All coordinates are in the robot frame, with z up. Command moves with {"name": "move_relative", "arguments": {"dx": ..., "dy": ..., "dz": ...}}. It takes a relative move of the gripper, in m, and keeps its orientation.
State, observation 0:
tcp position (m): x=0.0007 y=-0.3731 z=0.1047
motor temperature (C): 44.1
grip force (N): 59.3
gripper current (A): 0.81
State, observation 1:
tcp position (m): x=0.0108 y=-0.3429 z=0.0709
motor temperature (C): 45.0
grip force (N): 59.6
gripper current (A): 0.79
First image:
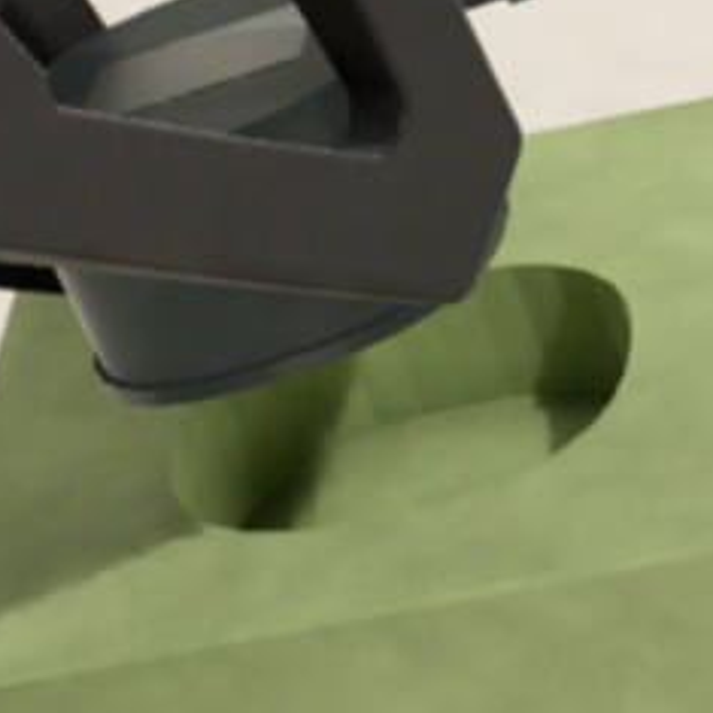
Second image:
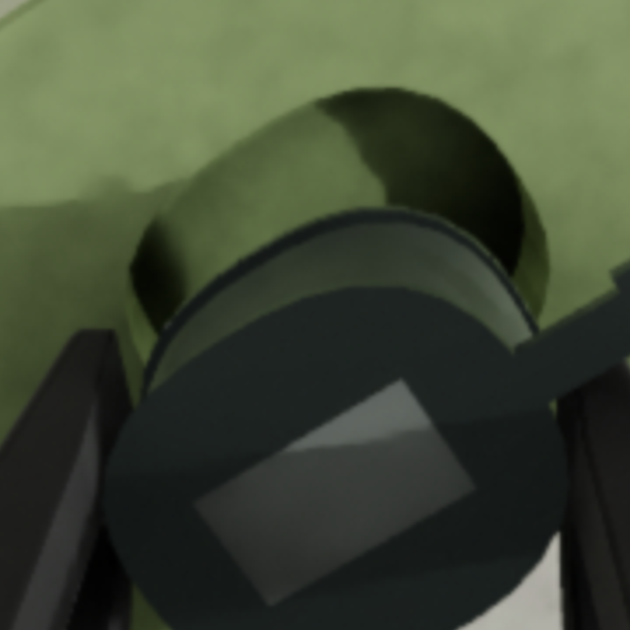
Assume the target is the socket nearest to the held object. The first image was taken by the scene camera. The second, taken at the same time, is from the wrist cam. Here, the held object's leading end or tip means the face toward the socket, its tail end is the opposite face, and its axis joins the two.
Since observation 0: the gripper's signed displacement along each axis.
x=0.0101 y=0.0302 z=-0.0338
